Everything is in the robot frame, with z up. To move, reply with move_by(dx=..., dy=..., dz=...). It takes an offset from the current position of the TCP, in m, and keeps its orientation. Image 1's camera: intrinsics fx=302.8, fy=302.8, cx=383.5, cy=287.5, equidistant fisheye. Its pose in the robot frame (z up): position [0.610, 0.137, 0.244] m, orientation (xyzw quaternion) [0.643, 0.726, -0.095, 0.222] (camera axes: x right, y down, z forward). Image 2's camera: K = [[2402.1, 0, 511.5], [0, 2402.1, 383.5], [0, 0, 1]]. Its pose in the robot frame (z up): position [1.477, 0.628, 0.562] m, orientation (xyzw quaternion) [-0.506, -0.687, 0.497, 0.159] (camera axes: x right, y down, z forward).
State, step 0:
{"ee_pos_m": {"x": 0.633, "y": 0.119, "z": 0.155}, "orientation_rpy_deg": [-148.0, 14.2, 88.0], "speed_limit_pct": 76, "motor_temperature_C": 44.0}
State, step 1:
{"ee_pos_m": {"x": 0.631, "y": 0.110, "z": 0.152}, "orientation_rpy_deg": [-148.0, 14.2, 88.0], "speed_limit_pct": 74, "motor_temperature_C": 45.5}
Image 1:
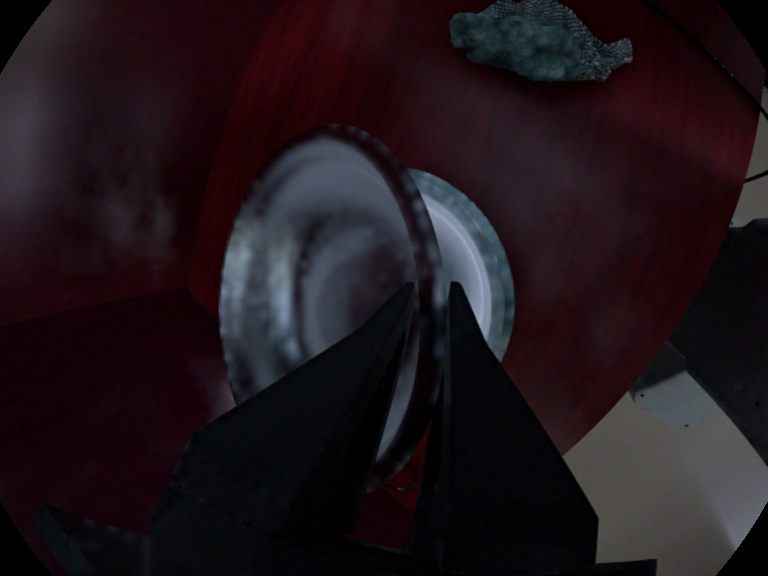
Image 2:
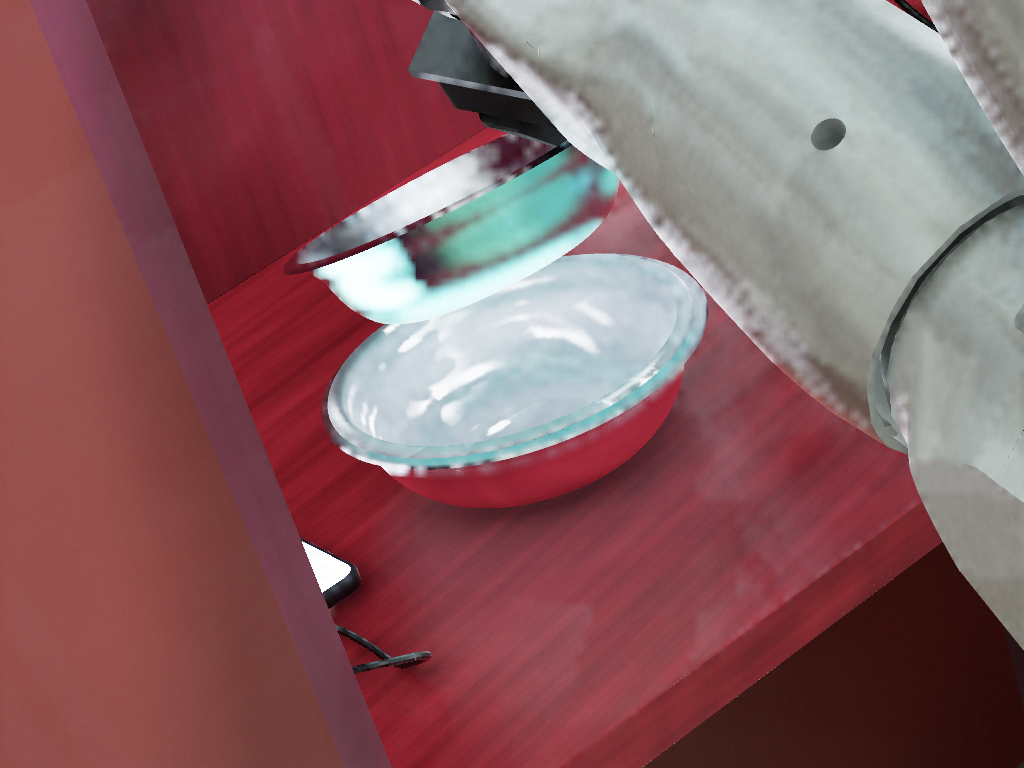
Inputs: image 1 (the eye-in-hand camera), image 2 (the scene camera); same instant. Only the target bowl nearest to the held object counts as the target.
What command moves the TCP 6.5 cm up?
move_by(dx=0.000, dy=0.000, dz=0.065)
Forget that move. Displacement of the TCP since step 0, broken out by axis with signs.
{"x": -0.002, "y": -0.009, "z": -0.003}
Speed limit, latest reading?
74%
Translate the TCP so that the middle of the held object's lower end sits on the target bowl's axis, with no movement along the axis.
move_by(dx=0.004, dy=-0.007, dz=0.000)
